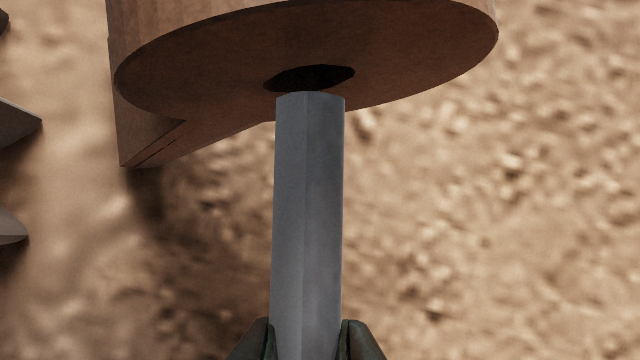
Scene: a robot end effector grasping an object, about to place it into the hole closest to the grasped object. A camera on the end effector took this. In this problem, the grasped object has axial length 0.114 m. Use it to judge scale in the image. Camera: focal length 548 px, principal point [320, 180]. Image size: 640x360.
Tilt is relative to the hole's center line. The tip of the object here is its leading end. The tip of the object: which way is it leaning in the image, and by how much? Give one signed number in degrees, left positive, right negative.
-8.8°
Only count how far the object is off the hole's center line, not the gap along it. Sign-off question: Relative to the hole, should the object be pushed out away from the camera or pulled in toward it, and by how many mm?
In toward the camera, 3 mm
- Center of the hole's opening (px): [308, 79]
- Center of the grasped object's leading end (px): [310, 100]
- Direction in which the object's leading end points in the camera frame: [0.02, -0.99, 0.11]
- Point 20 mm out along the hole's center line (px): [324, 192]
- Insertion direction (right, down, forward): [-0.13, -0.99, 0.10]
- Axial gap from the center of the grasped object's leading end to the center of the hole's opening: 3 mm
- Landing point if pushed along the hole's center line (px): [308, 85]
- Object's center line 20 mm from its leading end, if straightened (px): [325, 210]
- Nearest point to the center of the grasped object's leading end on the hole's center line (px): [311, 95]
